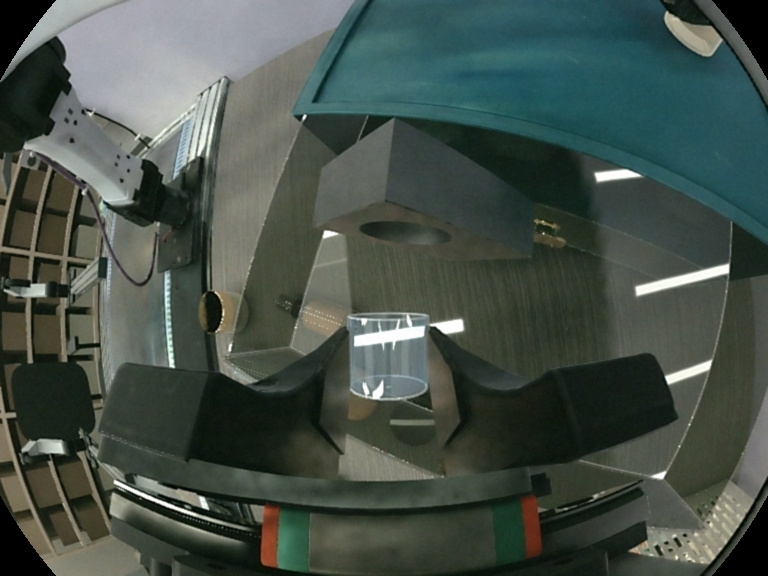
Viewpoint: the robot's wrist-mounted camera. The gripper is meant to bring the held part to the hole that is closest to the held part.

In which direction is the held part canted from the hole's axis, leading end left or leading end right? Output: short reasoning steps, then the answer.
Leading end at [388, 315]
30 mm back along its center line: [388, 377]
If it were straight, that would be at [381, 377]
The difference has a component of 7.3 px right
At about 2.09 px/mm, that's 7.3 / 2.09 = 3.5 mm
Its rear end leans asin(3.5 / 30) = 7° that way, so its leading end points left
Final answer: Left
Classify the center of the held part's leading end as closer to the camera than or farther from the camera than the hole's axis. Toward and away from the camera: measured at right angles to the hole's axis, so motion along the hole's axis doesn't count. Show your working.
Leading end at [388, 315], hole at [405, 234]
Gap along the axis ≈ 36.8 mm
Pushed straight in, it lands at [396, 238]
Its miss has a component of 4.8 px farther from the camera
Scale that way ≈ 0.46 px/mm
Offset = 4.8 / 0.46 = 10.4 mm
Final answer: Farther
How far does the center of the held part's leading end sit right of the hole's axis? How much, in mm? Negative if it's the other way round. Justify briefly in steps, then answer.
Leading end at [388, 315], hole at [405, 234]
Gap along the axis ≈ 36.8 mm
Pushed straight in, it lands at [396, 238]
Its miss has a component of 8.3 px left
Scale that way ≈ 2.18 px/mm
Offset = 8.3 / 2.18 = 3.8 mm
Final answer: -3.8
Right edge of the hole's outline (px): [451, 239]
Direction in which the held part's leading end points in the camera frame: [0.00, -1.00, 0.01]
